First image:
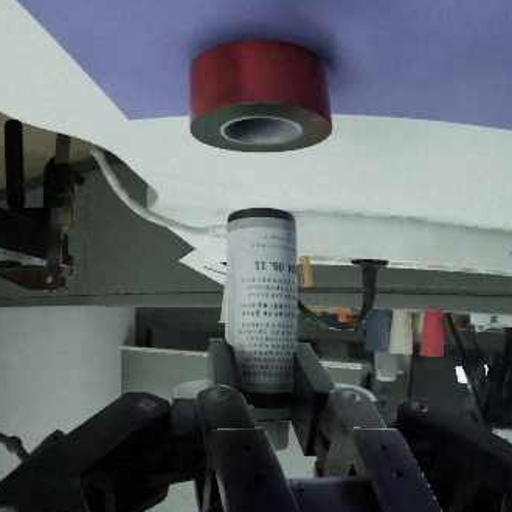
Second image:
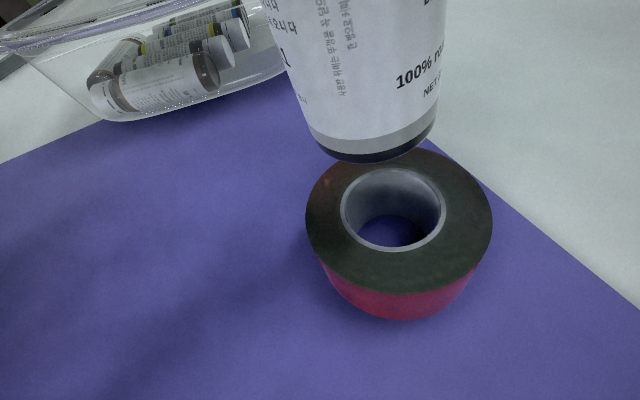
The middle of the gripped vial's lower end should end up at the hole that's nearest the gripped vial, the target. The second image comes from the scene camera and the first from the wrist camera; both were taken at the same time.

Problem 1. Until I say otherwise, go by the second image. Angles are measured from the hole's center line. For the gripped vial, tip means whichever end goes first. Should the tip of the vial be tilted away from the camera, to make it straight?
No
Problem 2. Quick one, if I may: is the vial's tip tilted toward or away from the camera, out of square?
Away
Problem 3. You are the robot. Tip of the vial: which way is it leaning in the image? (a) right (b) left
a
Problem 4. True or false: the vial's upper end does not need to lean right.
false
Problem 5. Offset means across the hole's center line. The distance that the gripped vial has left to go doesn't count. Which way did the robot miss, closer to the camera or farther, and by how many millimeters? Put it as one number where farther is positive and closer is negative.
-2.8 mm
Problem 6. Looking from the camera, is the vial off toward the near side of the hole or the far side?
Near side
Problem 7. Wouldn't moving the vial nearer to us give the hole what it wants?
No
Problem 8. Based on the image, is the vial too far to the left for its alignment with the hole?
Yes
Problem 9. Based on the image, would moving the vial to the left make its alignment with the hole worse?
Yes
